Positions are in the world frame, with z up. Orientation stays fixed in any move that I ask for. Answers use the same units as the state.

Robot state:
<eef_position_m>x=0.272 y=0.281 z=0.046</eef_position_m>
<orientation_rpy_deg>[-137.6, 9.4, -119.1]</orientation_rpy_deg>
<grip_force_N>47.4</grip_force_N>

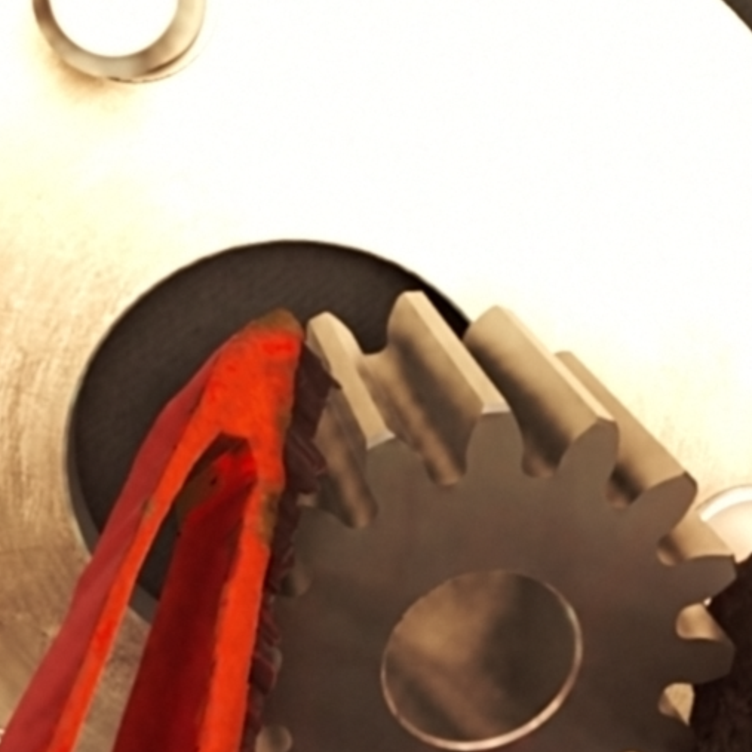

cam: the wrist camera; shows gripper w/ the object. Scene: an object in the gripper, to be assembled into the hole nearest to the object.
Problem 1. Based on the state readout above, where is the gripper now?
x=0.272 y=0.281 z=0.046
